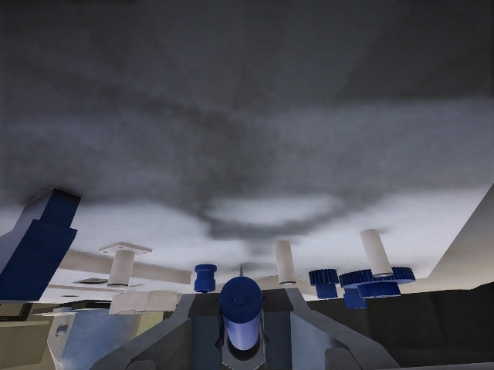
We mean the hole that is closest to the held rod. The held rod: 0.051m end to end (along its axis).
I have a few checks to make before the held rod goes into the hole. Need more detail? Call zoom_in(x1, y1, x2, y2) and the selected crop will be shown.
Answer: zoom_in(200, 260, 310, 370)
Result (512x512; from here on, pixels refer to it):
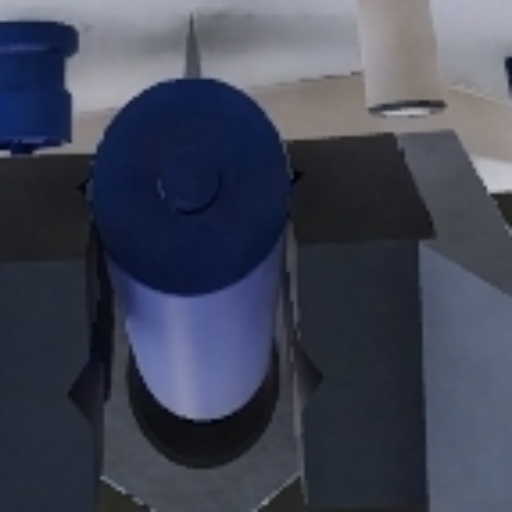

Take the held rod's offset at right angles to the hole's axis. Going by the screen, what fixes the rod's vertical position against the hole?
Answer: Bring it lower

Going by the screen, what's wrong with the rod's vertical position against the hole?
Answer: It's high

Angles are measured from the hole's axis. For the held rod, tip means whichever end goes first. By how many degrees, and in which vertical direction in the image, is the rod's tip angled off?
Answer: 13° down

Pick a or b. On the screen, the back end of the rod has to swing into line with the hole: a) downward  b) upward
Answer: a

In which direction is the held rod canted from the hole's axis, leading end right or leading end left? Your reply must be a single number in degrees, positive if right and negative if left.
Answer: 1

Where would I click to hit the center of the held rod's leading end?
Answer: (204, 334)

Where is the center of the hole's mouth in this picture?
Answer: (203, 369)

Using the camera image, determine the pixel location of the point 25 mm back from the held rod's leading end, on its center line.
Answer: (199, 270)

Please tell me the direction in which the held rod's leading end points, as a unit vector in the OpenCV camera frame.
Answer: [0.01, 0.70, 0.71]

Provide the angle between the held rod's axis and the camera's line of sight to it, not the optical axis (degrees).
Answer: 11

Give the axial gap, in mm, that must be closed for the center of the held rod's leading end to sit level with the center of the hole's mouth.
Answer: Can't tell exactly from nearly end-on: roughly 11 to 27 mm. A look from the side would help.

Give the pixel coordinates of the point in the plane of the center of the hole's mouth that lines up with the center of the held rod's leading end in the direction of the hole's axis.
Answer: (204, 328)

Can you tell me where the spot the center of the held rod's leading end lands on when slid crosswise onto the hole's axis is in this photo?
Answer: (203, 380)
